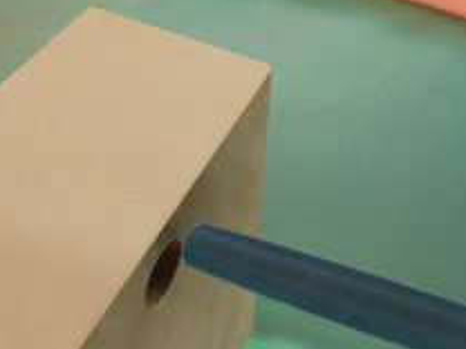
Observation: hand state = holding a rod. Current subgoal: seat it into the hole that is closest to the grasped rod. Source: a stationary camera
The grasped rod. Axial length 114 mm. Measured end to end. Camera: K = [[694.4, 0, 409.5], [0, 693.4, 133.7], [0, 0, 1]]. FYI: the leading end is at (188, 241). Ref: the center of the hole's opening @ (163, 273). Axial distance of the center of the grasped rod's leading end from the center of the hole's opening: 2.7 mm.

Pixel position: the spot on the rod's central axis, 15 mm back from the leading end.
(313, 283)
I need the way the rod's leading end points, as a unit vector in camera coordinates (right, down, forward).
[-0.95, -0.32, 0.02]
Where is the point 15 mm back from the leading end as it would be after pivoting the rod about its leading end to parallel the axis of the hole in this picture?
(313, 284)
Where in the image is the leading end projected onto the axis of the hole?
(184, 280)
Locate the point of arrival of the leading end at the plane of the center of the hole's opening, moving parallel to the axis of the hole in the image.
(166, 233)
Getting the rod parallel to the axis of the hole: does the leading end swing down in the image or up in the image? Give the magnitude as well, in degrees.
Up, 0.4 deg
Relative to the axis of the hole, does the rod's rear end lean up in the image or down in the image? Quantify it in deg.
Up, 0.4 deg
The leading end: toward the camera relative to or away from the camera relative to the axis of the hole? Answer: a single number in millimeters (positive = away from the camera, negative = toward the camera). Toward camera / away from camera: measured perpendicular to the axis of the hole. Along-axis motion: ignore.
-5
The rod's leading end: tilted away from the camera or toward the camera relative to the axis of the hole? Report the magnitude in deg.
Toward, 1.8 deg
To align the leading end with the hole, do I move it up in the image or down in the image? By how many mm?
Down, 4 mm
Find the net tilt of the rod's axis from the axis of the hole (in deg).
1.9 deg
